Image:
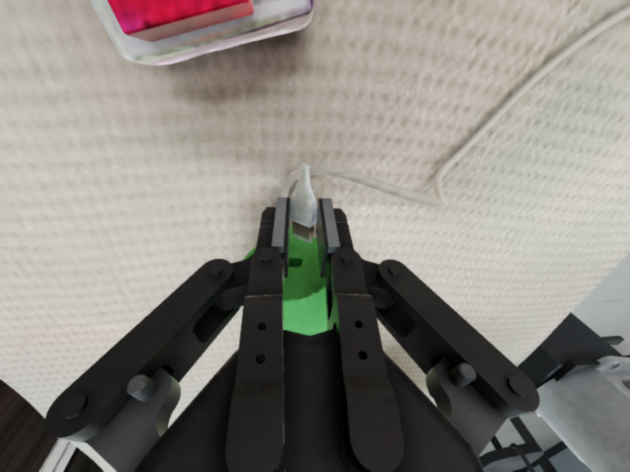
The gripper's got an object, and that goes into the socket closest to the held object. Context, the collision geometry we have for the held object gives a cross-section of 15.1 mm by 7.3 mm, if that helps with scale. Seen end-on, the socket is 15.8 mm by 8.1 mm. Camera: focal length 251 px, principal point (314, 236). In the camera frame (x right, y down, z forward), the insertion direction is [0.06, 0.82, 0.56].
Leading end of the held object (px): (302, 239)
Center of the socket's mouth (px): (289, 262)
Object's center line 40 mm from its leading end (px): (304, 172)
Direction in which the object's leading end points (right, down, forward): [-0.05, 0.82, 0.57]
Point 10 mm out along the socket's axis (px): (287, 249)
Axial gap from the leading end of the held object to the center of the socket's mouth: 15 mm
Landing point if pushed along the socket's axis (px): (304, 258)
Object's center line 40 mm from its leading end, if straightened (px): (295, 172)
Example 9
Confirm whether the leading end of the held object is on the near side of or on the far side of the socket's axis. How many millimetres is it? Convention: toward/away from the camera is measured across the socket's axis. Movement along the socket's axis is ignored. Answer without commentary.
Far side, 1 mm
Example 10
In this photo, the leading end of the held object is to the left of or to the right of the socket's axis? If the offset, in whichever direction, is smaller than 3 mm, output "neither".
Right
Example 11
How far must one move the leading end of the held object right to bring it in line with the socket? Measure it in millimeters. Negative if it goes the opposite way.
-10
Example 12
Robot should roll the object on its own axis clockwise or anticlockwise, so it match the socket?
anticlockwise
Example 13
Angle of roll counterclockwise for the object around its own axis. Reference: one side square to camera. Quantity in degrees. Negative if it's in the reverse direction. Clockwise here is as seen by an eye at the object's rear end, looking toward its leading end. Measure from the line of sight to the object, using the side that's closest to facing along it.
-36
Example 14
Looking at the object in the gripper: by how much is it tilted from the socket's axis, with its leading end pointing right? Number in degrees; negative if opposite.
-6
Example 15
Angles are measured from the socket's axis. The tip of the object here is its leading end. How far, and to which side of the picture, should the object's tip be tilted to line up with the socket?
6° to the right
